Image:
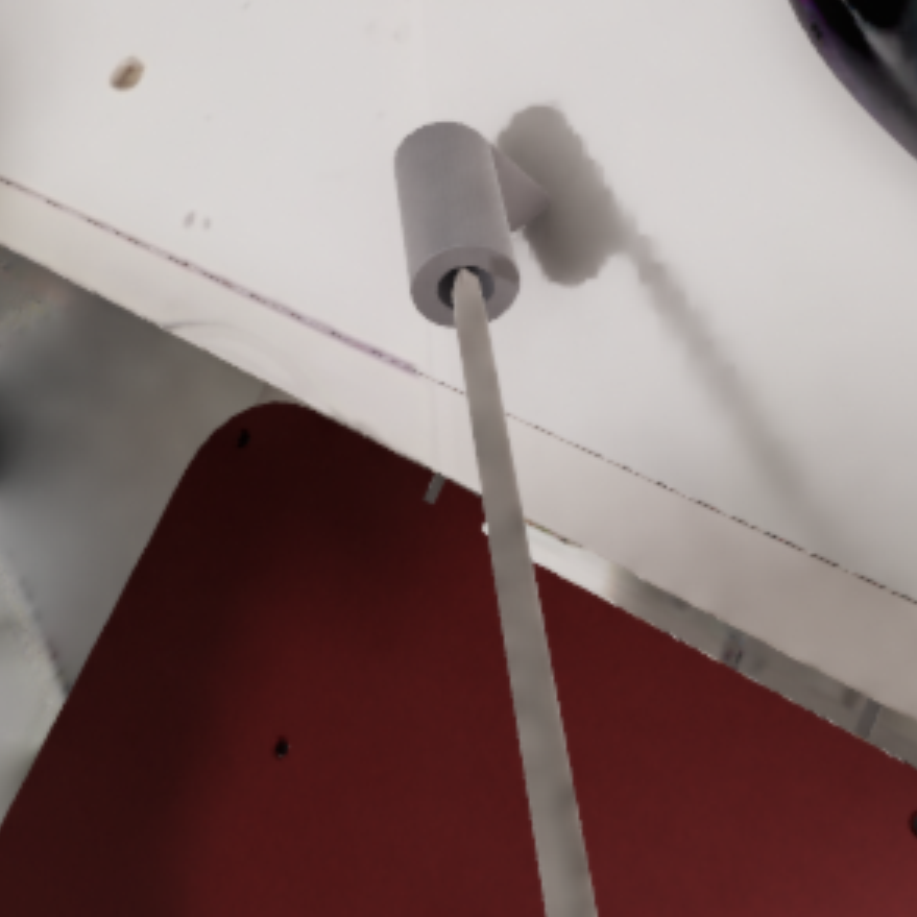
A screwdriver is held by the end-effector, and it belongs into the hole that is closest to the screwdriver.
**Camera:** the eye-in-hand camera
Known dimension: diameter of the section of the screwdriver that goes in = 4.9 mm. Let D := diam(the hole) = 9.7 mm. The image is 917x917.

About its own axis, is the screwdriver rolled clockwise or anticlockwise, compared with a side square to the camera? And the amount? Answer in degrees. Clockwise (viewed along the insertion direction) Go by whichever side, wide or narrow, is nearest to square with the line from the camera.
Hard to tell from this view: somewhere between 41° clockwise and 7° clockwise. A closer look or another angle would help.
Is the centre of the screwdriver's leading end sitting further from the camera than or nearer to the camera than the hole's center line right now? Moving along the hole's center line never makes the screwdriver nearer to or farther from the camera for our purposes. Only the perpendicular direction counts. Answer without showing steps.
Nearer
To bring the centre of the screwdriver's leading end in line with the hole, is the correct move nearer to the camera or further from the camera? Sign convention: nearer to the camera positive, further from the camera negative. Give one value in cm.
-0.92
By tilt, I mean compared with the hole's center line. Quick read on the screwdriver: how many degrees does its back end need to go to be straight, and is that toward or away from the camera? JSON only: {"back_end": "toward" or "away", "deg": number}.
{"back_end": "away", "deg": 2}
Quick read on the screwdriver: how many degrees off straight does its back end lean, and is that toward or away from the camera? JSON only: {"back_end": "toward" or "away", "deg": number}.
{"back_end": "toward", "deg": 2}
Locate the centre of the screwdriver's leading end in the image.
x=462, y=269
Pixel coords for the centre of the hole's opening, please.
x=465, y=288
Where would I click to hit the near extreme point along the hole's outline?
x=461, y=266
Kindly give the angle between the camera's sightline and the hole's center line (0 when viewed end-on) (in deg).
42
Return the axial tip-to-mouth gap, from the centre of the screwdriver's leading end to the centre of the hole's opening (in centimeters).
0.58
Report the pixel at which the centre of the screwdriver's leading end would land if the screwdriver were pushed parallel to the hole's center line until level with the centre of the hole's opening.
x=458, y=246
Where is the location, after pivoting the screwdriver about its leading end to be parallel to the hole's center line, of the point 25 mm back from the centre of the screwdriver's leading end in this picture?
x=483, y=382
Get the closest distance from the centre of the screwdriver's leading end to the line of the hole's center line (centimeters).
0.92
